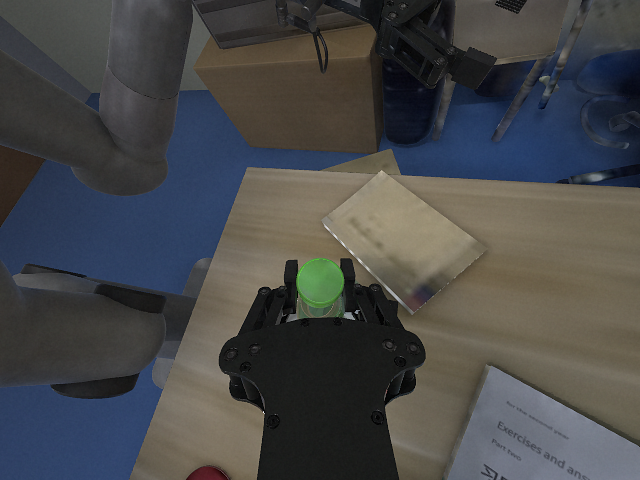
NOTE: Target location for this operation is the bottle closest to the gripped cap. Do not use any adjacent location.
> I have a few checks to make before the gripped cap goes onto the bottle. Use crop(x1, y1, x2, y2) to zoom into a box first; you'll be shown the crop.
crop(270, 220, 380, 330)
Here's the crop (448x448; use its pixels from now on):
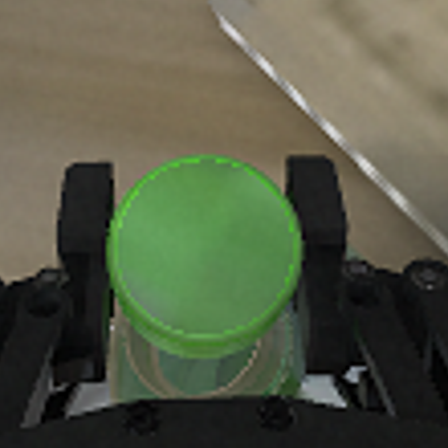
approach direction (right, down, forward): [0.25, 0.35, 0.90]
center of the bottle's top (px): (194, 327)
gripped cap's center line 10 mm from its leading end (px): (202, 253)
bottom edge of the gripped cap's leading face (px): (202, 359)
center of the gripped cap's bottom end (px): (202, 265)
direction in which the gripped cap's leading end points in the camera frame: [0.00, 0.35, 0.94]
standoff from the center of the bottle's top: 4.7 mm
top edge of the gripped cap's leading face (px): (202, 176)
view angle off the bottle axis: 17.2°
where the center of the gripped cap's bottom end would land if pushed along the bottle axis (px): (209, 270)
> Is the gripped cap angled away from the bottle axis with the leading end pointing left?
yes
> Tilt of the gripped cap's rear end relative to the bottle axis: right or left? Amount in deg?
14.6° right
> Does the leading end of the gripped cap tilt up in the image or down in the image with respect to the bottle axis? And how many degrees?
1.0° up
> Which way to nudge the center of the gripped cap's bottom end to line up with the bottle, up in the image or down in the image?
down
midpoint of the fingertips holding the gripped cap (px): (201, 213)
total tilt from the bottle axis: 14.6°
